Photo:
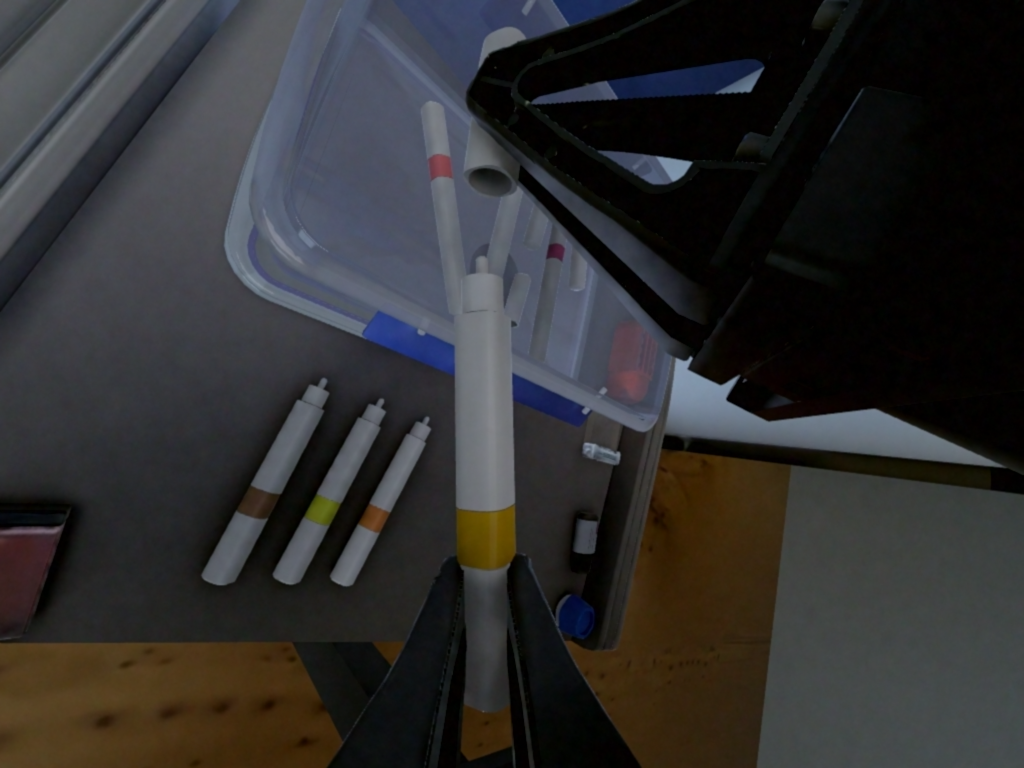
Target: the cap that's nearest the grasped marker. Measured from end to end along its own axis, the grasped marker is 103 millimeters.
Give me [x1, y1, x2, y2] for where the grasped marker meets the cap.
[310, 140, 590, 420]
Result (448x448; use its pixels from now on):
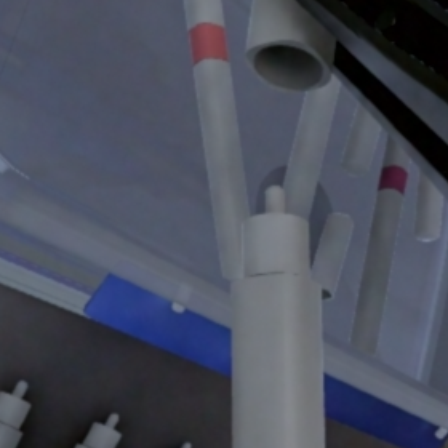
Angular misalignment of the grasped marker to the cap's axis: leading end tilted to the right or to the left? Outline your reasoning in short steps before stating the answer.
Leading end at (274, 185)
30 mm back along its center line: (277, 378)
If it were straight, that would be at (248, 376)
The difference has a component of 29.4 px to the right
At about 6.67 px/mm, that's 29.4 / 6.67 = 4.4 mm
Its back end leans asin(4.4 / 30) = 8° that way, so its leading end points to the left
So: left
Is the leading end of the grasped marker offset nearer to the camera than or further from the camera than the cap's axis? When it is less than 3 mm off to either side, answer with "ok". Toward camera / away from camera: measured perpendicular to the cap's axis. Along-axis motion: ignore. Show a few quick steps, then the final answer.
Leading end at (274, 185), cap at (288, 68)
Gap along the axis ≈ 19.0 mm
Pushed straight in, it lands at (290, 71)
Its miss has a component of 2.5 px further from the camera
Scale that way ≈ 3.8 px/mm
Offset = 2.5 / 3.8 = 0.7 mm
So: ok
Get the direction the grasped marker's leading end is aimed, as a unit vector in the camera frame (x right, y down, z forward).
[-0.02, -1.00, 0.08]
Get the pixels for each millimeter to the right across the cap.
6.4
